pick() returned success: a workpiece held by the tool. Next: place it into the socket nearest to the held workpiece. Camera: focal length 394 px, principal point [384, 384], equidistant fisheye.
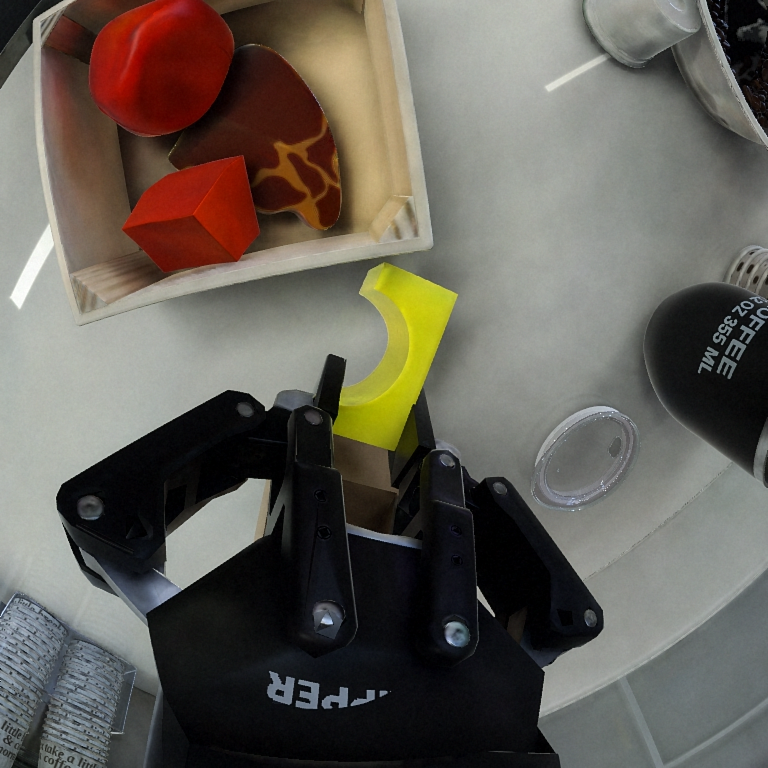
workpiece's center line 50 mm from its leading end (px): [402, 309]
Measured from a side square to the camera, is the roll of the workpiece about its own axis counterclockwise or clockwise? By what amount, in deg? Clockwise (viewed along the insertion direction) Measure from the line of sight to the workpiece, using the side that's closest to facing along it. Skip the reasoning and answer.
counterclockwise, 14.0°
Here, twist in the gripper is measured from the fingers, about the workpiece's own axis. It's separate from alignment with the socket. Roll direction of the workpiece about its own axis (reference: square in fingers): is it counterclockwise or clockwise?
counterclockwise
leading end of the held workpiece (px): [354, 430]
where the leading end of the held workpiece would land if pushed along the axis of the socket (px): [336, 472]
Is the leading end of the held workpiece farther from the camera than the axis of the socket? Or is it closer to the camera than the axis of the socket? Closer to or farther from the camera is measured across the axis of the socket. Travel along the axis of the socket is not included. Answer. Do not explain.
farther
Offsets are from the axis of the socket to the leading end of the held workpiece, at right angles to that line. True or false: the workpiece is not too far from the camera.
False
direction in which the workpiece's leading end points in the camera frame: [-0.37, 0.93, 0.08]
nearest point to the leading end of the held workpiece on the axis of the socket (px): [388, 470]
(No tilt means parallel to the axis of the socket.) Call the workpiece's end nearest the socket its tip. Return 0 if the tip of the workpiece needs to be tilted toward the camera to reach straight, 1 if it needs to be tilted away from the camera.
1
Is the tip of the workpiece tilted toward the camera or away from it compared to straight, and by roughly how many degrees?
Toward the camera, 17.1°
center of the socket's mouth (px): [365, 512]
